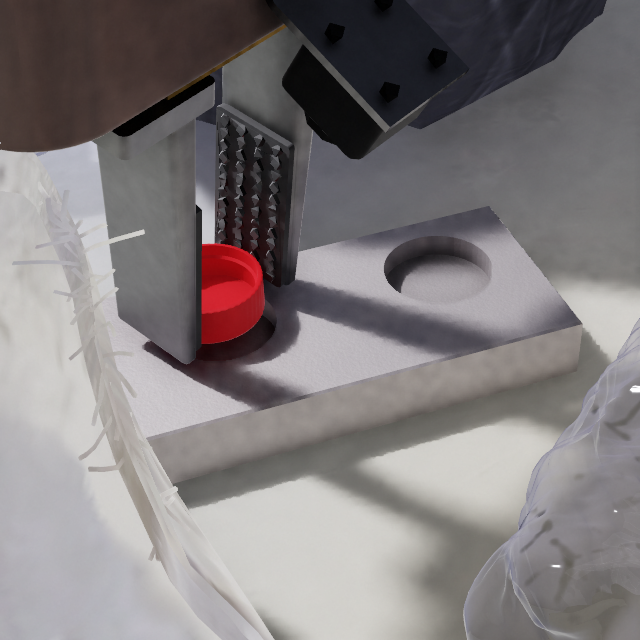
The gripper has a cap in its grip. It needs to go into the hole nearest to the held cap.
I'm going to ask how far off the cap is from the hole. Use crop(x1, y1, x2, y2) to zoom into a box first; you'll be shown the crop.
crop(90, 140, 350, 400)
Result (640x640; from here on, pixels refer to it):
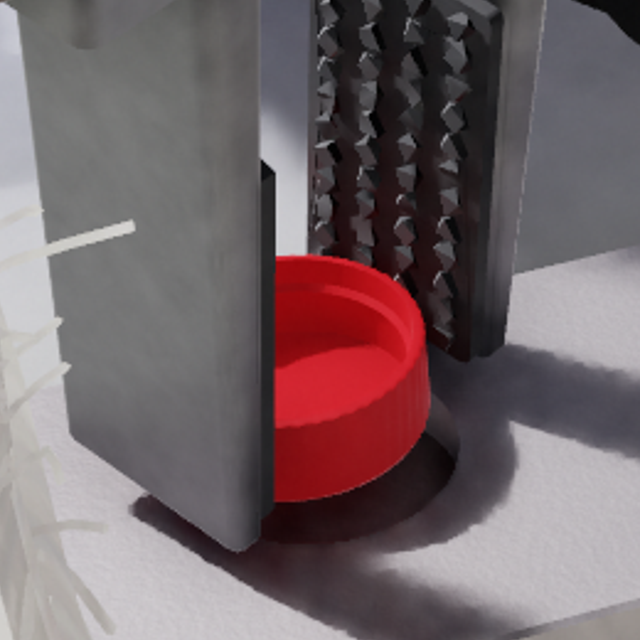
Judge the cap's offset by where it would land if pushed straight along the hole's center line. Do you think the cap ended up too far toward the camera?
No
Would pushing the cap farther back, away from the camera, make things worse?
Yes
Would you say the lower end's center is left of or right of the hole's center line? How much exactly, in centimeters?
Left, 0.23 cm
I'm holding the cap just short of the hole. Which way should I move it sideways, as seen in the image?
Right.
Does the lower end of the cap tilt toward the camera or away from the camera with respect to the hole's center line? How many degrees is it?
0 degrees
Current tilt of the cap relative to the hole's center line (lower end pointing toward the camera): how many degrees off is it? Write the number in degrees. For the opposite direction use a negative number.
0
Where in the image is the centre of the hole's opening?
(320, 450)
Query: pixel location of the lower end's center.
(295, 416)
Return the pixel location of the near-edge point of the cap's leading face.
(305, 506)
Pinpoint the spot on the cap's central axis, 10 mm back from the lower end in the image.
(287, 347)
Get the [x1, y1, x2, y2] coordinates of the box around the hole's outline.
[180, 363, 459, 544]
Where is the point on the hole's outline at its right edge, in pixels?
(459, 435)
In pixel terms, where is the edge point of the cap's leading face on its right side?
(430, 401)
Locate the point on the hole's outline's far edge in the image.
(310, 364)
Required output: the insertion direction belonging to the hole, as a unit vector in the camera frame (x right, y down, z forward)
[0.03, 0.76, 0.65]
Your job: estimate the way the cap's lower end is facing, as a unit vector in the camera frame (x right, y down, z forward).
[0.04, 0.76, 0.65]
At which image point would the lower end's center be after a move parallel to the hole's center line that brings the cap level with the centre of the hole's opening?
(297, 436)
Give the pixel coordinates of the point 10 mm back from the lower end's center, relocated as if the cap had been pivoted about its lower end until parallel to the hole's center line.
(287, 346)
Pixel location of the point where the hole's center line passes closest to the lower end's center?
(318, 431)
